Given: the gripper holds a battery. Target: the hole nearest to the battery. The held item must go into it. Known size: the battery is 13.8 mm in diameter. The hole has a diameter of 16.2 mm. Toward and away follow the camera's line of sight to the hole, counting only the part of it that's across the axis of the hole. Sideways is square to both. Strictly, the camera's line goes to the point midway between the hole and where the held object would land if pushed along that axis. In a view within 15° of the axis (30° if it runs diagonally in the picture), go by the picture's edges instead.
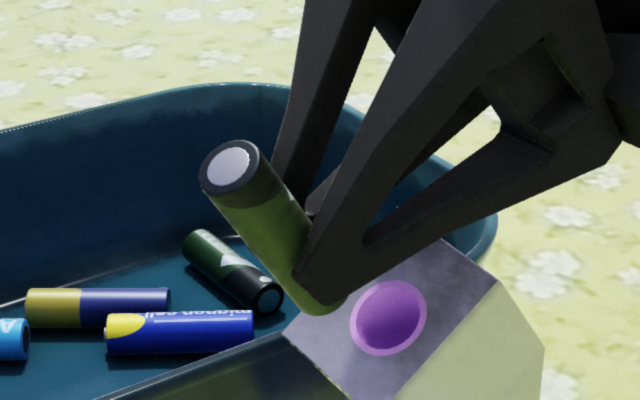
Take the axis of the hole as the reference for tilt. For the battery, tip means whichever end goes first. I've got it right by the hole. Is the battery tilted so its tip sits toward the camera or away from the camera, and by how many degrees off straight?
Tip toward the camera, 3°

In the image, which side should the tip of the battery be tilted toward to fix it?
Right

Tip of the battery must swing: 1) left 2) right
2

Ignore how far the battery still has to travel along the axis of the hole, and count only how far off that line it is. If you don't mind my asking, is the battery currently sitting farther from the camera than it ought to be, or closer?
farther

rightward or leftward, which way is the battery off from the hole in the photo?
leftward
